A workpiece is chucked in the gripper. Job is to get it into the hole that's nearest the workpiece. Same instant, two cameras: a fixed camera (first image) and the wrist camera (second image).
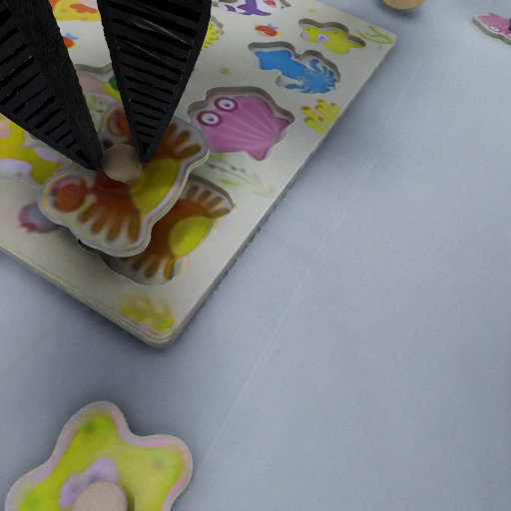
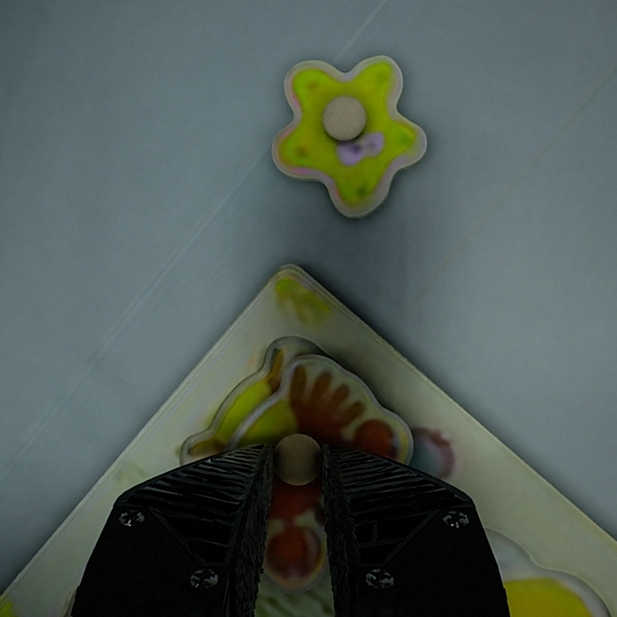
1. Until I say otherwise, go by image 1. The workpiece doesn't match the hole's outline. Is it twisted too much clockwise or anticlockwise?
anticlockwise
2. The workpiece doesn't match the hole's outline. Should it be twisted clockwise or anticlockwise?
clockwise
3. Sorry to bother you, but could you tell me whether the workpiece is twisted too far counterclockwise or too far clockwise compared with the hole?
Counterclockwise
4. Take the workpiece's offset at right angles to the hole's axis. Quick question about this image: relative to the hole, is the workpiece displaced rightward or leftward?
It's displaced leftward.
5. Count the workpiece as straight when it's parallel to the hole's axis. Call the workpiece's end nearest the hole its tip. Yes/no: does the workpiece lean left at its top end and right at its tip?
yes
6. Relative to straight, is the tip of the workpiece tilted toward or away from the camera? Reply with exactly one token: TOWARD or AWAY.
AWAY
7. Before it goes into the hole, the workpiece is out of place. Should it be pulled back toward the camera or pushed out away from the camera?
Pulled back
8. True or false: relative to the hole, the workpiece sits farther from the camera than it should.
True
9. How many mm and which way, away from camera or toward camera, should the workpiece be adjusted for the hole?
5.2 mm toward the camera.
